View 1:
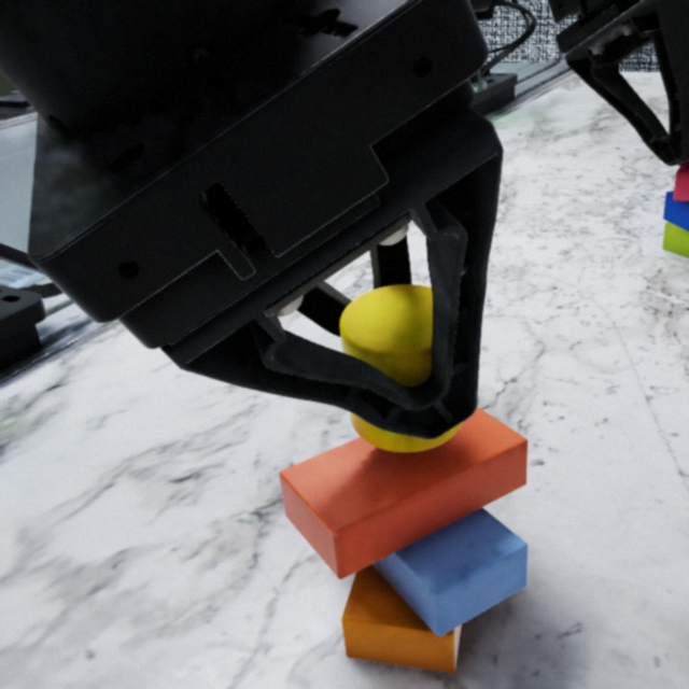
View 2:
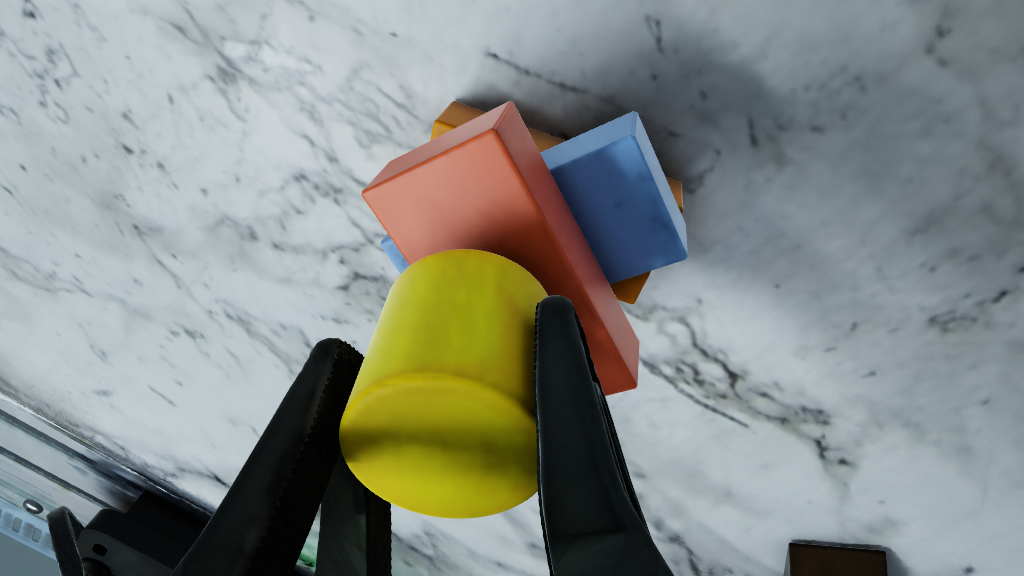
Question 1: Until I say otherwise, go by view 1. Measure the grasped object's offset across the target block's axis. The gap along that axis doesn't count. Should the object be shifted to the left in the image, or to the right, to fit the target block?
It should be shifted to the left.
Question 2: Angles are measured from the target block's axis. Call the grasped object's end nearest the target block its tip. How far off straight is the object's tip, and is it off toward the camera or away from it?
8°, away from the camera
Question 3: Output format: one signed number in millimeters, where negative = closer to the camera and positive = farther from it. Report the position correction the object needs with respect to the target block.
-4.5
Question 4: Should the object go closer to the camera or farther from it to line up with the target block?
Closer
